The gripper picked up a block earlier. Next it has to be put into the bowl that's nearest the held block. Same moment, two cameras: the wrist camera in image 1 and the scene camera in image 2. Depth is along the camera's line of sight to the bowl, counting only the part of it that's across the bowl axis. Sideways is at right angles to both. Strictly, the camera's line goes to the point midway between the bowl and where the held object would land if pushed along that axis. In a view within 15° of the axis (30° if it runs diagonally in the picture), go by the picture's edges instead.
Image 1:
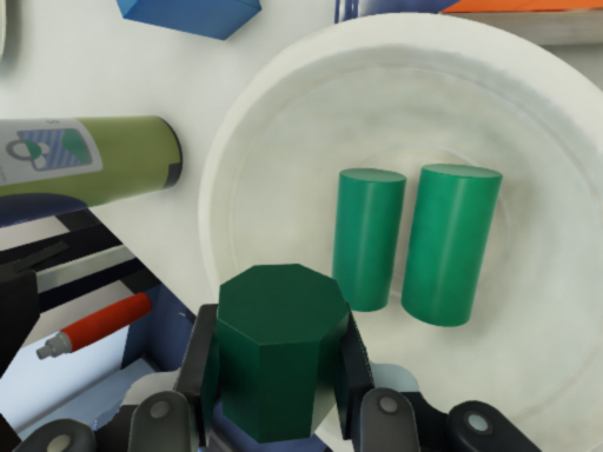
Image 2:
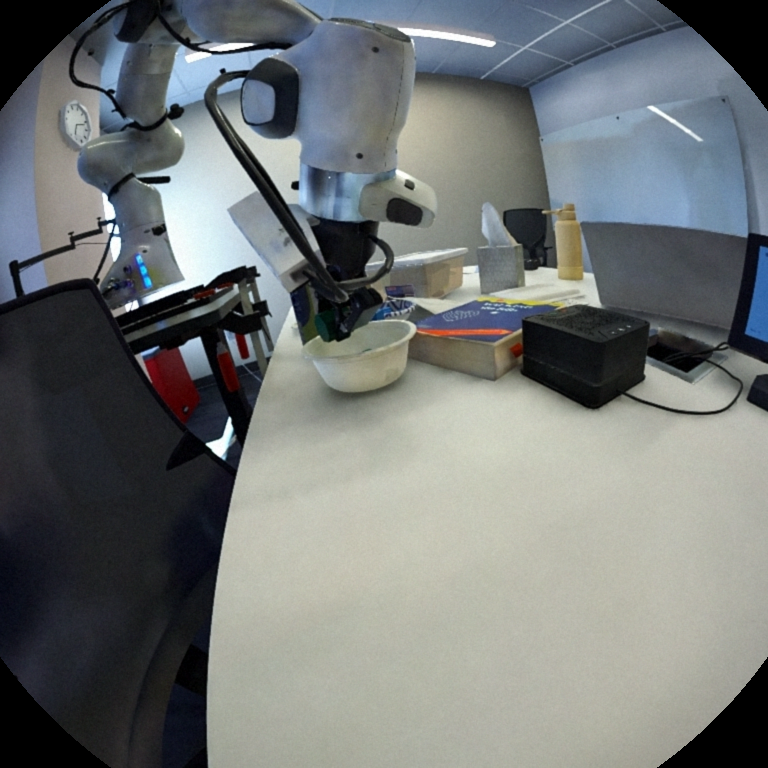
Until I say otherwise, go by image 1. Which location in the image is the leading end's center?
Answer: [313, 317]
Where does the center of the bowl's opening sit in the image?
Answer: [361, 275]
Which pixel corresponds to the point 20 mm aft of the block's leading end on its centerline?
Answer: [278, 348]
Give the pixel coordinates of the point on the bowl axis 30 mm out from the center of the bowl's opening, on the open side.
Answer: [319, 318]
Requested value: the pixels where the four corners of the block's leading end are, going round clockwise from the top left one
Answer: [295, 261], [340, 281], [329, 369], [290, 346]
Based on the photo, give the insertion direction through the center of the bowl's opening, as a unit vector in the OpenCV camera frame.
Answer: [0.52, -0.27, 0.81]
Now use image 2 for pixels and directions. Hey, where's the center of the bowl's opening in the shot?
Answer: [357, 336]
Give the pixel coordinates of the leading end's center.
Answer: [339, 336]
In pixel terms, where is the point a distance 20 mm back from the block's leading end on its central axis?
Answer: [334, 322]
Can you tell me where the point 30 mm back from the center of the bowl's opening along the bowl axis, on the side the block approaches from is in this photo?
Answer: [353, 314]
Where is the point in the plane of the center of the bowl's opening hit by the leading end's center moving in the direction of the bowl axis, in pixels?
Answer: [339, 339]
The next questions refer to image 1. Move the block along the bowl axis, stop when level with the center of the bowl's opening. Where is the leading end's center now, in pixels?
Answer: [319, 310]
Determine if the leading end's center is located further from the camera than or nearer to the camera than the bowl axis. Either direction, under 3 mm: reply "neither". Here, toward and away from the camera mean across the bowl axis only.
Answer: further
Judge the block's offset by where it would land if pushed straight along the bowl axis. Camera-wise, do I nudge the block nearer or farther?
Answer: nearer
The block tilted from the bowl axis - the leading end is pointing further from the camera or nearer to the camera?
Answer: nearer
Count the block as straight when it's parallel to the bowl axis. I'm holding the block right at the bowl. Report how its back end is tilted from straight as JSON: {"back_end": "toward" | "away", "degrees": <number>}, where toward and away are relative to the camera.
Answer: {"back_end": "away", "degrees": 6}
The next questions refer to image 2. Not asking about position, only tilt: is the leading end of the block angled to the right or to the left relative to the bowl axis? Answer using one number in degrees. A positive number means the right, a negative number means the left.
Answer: 6
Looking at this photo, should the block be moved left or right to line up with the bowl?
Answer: It should be moved right.
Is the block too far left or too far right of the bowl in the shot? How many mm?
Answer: Left, 24 mm
